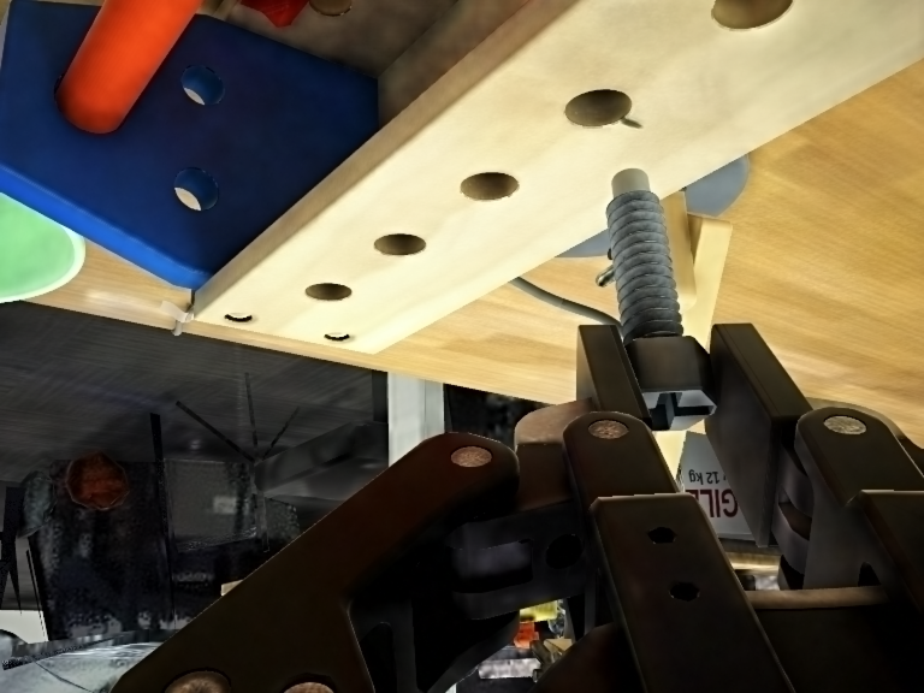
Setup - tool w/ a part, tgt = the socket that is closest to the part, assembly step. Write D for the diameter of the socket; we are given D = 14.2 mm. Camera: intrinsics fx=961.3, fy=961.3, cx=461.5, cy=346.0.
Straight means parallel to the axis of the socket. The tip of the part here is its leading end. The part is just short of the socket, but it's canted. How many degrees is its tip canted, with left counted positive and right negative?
+1.9°
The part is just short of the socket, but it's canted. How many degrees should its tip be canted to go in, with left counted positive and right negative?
-1.9°
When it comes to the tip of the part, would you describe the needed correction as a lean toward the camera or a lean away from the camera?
Toward
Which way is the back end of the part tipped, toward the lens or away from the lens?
Toward the lens
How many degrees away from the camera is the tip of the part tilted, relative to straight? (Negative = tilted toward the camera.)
9.6°
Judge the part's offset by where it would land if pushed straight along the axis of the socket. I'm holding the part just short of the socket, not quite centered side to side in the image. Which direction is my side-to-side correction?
Leftward.
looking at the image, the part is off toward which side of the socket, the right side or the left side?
the right side
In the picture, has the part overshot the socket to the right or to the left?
It has overshot to the right.
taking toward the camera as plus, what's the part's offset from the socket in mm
+8.5 mm
